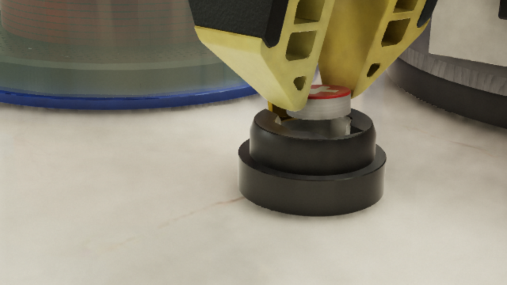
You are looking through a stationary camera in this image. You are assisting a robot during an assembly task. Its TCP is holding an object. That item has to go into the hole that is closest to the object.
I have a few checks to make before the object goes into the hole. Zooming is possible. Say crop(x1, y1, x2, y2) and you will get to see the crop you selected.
crop(210, 30, 400, 220)
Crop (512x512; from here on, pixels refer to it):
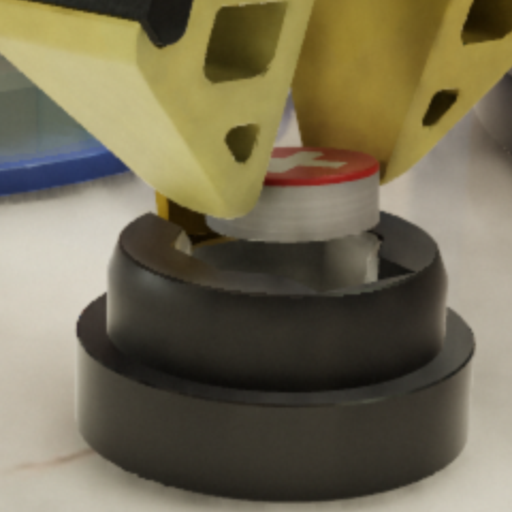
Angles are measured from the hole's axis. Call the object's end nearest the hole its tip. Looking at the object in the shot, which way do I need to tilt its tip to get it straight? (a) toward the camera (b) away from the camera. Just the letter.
b
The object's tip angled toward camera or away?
toward
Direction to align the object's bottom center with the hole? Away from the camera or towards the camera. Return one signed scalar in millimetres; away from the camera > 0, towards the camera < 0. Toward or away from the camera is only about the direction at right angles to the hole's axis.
0.1
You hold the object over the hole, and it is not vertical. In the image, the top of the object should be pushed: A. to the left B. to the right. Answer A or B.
B
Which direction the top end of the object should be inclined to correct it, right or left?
It should be inclined to the right.
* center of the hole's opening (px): (287, 245)
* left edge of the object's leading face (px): (206, 224)
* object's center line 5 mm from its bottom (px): (292, 185)
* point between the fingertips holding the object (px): (284, 202)
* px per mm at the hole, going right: 7.8
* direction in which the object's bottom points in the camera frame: [0.03, 0.97, 0.25]
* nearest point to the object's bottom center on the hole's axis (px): (288, 222)
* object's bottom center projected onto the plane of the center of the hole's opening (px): (291, 245)
